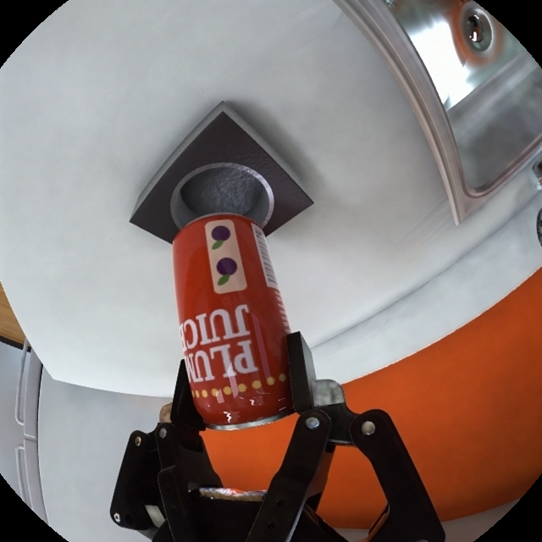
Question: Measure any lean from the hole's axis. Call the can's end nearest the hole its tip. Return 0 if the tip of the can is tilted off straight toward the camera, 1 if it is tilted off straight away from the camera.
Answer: 0
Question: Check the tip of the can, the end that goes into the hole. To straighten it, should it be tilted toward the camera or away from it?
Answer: Away from it
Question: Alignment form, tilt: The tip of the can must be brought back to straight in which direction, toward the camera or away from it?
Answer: The tip must be brought back 13° away from the camera.
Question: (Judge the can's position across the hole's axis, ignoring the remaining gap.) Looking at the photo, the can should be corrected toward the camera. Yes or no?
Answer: Yes
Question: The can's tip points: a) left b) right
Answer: a
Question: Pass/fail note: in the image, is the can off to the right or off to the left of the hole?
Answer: Off to the left
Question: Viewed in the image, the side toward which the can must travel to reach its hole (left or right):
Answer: Right
